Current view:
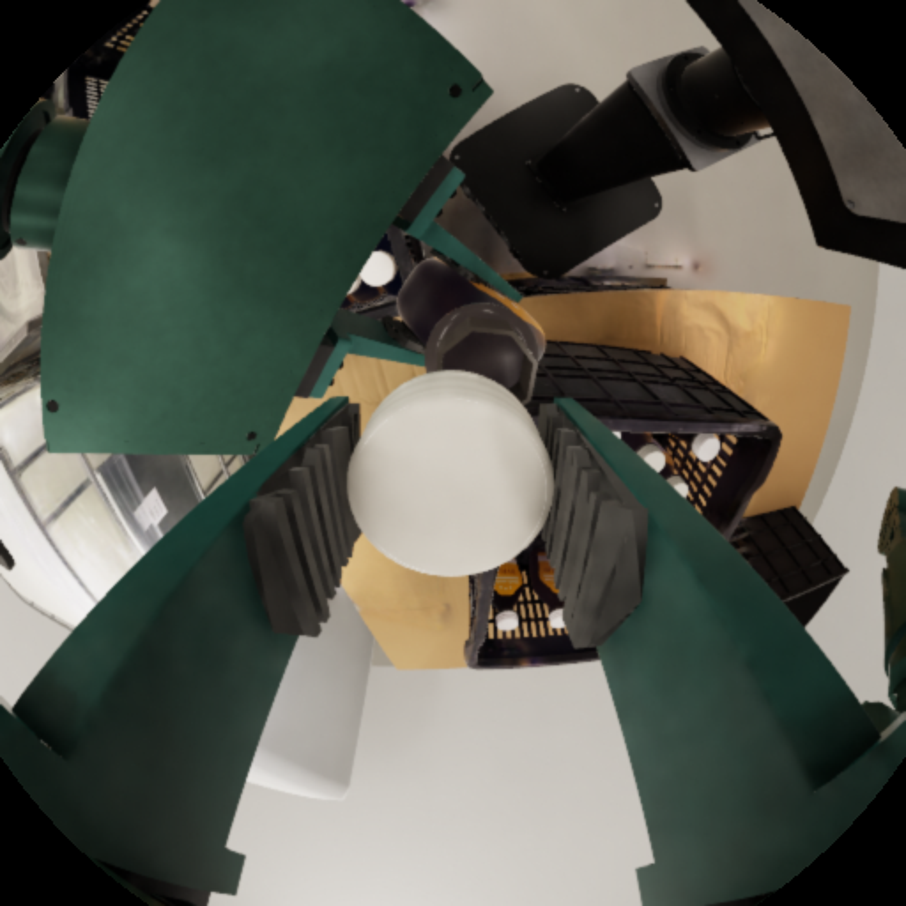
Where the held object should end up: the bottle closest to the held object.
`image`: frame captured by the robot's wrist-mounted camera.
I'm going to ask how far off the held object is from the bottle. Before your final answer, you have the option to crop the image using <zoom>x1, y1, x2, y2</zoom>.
<zoom>280, 250, 620, 590</zoom>
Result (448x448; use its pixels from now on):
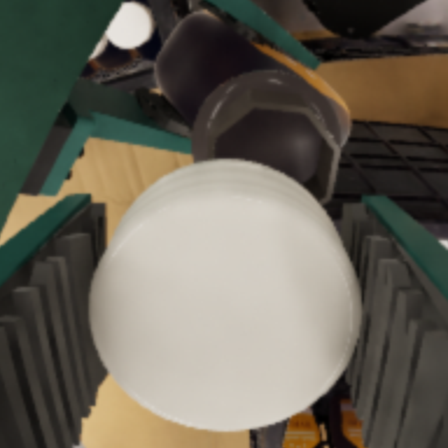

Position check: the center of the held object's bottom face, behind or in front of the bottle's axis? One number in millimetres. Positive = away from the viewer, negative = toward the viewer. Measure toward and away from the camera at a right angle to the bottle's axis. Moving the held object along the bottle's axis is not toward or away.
4.1

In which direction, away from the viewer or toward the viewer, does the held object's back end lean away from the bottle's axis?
Toward

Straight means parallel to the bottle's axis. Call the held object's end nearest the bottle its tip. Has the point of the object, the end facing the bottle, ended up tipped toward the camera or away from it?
Away from it

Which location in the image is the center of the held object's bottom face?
(226, 271)

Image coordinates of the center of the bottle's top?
(273, 168)

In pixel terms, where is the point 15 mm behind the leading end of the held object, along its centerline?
(225, 316)

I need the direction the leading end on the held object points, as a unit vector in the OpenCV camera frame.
[0.00, -0.40, 0.92]

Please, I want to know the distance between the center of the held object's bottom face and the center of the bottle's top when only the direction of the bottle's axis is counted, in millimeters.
36.1 mm

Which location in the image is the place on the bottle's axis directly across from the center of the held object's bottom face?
(288, 244)

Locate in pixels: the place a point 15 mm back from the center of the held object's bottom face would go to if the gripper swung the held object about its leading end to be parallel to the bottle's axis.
(224, 327)

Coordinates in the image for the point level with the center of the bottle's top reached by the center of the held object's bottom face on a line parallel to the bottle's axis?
(228, 188)
